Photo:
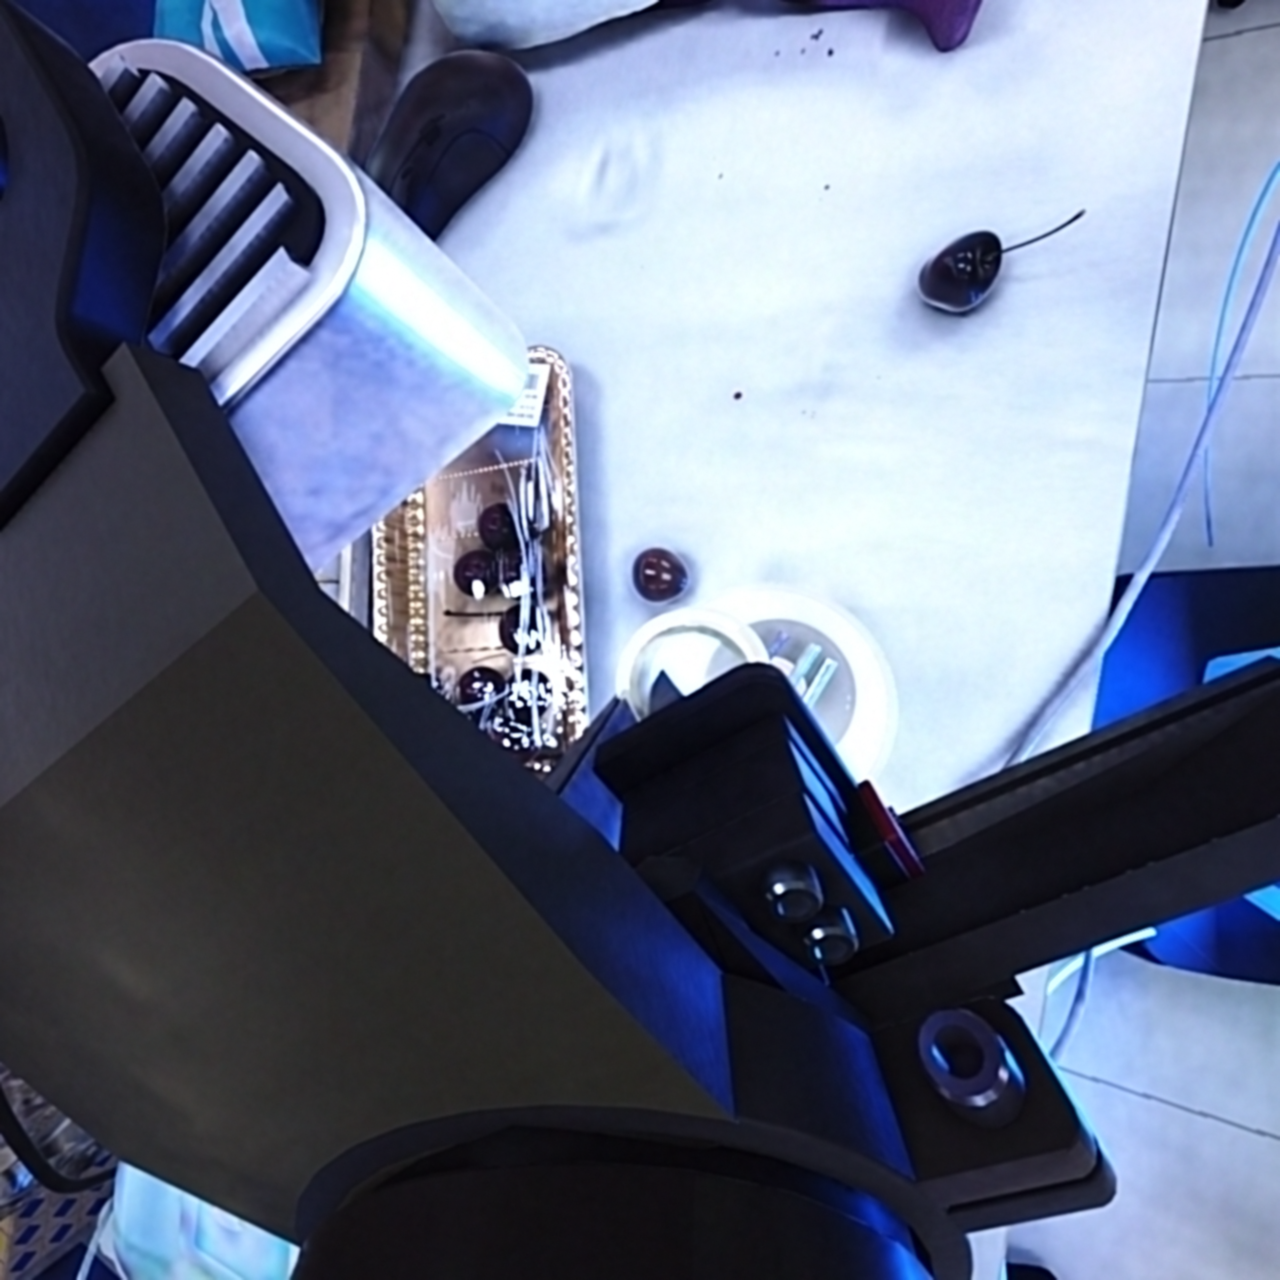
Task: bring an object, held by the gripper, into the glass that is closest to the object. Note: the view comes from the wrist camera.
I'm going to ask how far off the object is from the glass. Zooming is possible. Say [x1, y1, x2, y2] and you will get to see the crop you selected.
[520, 390, 1060, 930]
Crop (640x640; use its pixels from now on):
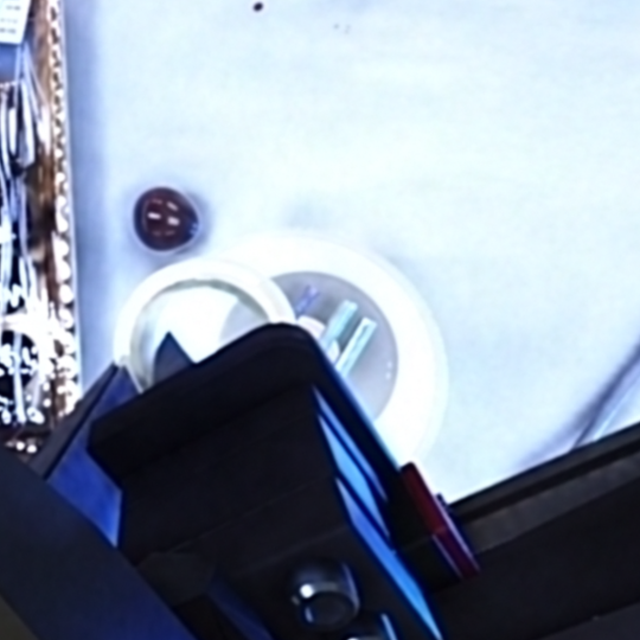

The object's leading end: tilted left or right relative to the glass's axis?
left

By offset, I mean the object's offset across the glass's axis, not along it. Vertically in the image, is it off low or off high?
High

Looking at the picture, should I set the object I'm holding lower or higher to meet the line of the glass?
lower

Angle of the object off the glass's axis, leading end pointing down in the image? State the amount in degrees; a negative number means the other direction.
-10

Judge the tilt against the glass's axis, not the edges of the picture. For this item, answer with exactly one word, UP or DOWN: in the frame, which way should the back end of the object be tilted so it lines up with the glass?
UP

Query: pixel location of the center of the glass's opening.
(280, 373)

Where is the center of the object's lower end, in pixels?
(212, 339)

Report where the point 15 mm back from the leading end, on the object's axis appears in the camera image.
(203, 351)

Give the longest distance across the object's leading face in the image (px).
167 px

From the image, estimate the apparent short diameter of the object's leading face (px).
160 px

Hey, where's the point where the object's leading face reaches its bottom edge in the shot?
(214, 419)

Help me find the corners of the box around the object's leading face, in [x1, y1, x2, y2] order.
[132, 256, 297, 419]

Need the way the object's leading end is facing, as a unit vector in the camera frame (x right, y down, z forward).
[0.24, -0.12, 0.96]

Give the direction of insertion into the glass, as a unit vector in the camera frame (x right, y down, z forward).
[0.33, 0.05, 0.94]

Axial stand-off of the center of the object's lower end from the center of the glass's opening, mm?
Can't tell exactly when looking along the axis: about 4 to 21 mm. A side view would help.

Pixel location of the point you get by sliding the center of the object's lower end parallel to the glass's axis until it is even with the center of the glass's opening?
(225, 338)

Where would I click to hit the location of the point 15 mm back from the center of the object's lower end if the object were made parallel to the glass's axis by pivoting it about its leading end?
(197, 340)
